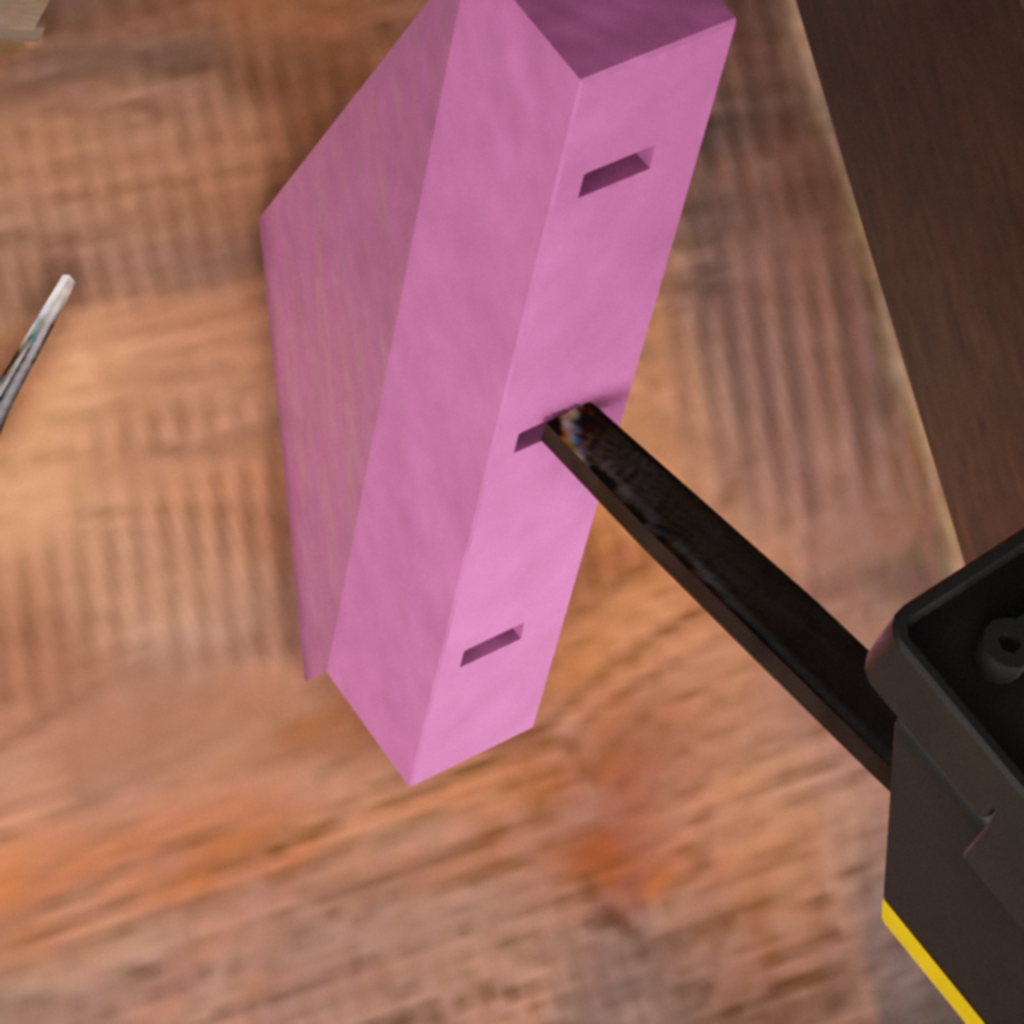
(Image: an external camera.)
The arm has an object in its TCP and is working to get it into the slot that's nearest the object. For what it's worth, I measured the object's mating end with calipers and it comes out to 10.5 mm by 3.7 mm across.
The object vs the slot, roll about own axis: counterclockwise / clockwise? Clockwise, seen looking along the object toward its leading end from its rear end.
clockwise

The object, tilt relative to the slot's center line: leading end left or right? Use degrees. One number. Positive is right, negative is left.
-7
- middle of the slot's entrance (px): (549, 428)
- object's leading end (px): (565, 420)
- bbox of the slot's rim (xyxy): [513, 403, 585, 453]
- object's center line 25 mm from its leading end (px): (683, 534)
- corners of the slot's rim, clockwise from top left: (518, 433), (585, 403), (579, 424), (513, 453)
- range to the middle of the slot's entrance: 51.5 cm
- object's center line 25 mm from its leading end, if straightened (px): (665, 547)
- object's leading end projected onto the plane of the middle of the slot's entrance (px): (562, 416)
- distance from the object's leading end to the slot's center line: 2.6 mm
